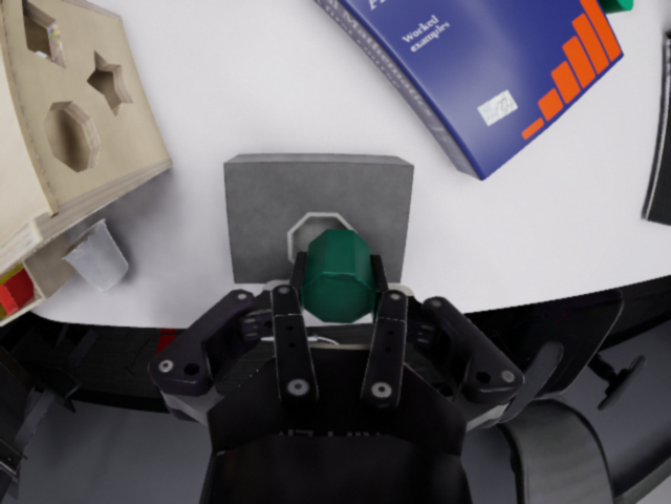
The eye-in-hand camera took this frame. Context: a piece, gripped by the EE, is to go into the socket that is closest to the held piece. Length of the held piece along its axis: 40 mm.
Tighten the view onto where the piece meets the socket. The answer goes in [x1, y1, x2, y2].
[210, 170, 390, 350]
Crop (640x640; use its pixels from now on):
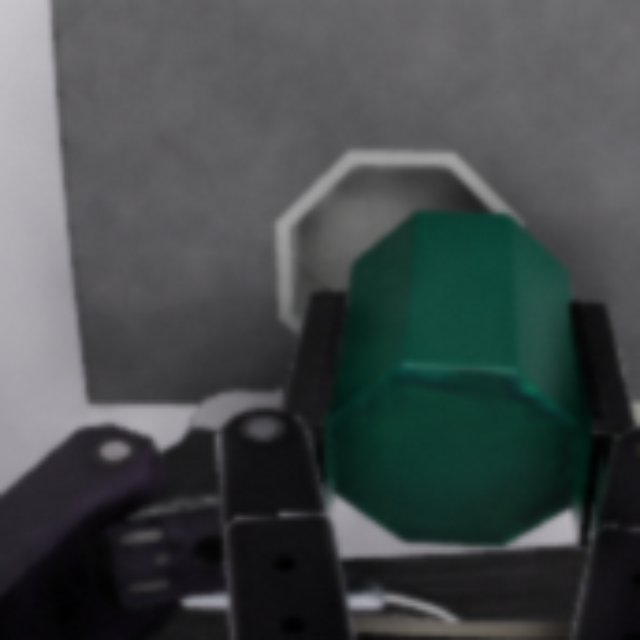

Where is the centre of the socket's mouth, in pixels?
[399, 270]

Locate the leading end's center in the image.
[458, 301]

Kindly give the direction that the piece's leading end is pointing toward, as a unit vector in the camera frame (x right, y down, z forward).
[0.03, -0.60, 0.80]

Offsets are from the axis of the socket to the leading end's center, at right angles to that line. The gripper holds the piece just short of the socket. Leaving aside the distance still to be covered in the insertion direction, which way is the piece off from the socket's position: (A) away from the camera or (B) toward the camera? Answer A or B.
A

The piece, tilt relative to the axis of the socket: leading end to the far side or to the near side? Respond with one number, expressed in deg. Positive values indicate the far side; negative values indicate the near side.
-11.4

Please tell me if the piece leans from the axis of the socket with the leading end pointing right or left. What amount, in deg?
right, 6.8 degrees

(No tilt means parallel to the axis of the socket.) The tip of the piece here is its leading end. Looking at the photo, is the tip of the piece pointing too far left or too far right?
It's pointing too far right.
